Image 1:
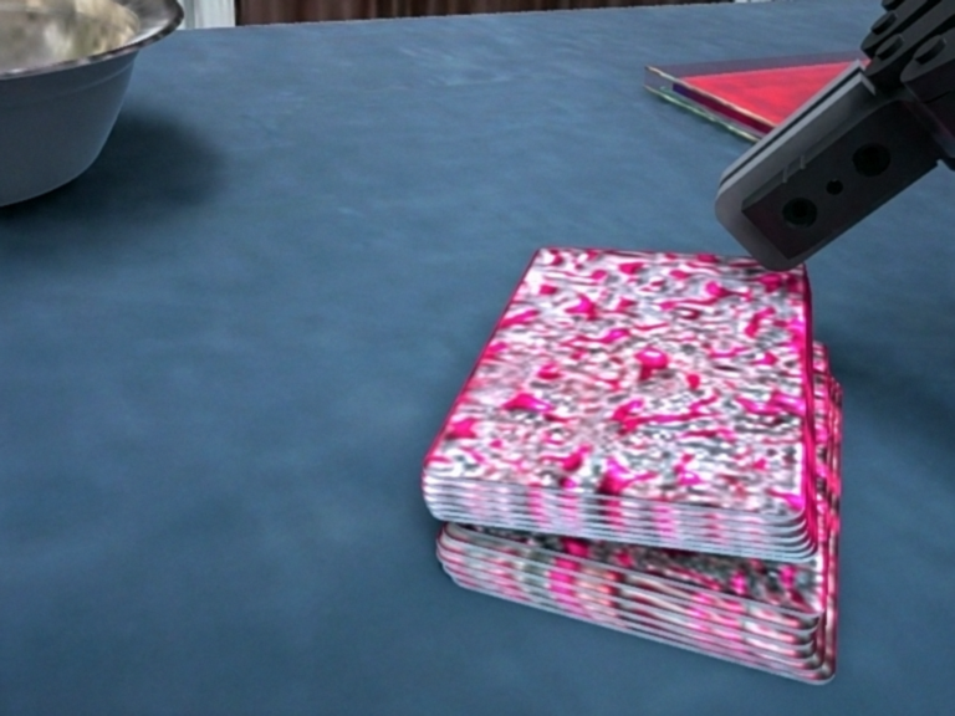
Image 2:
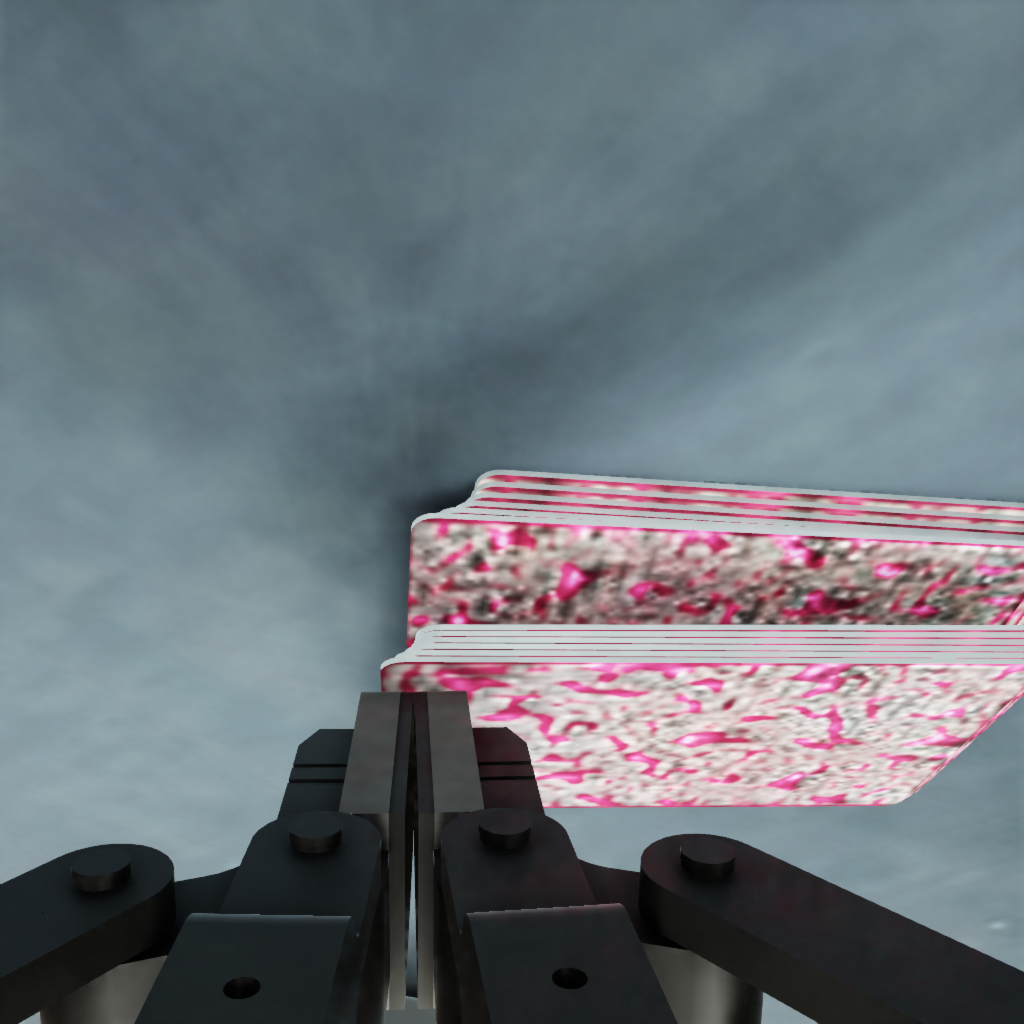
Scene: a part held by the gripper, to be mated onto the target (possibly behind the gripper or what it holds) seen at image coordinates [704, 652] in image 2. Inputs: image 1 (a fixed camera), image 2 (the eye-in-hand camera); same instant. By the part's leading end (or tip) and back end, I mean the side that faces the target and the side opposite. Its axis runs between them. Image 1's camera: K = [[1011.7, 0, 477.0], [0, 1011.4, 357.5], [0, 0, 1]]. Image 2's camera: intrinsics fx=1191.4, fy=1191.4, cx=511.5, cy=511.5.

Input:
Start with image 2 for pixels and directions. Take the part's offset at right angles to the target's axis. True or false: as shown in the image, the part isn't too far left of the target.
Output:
False
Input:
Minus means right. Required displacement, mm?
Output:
-0.8 mm
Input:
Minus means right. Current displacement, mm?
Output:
0.8 mm
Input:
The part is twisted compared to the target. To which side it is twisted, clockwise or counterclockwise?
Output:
Counterclockwise
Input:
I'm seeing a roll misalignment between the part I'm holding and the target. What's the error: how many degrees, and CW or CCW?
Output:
2.4° CCW
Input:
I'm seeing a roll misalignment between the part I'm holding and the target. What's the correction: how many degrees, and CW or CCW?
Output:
2.4° CW
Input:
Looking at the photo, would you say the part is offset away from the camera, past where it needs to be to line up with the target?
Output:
Yes
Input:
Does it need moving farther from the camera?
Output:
No.
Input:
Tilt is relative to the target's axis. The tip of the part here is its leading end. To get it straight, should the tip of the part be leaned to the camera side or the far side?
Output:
Lean it 7.5° to the far side.
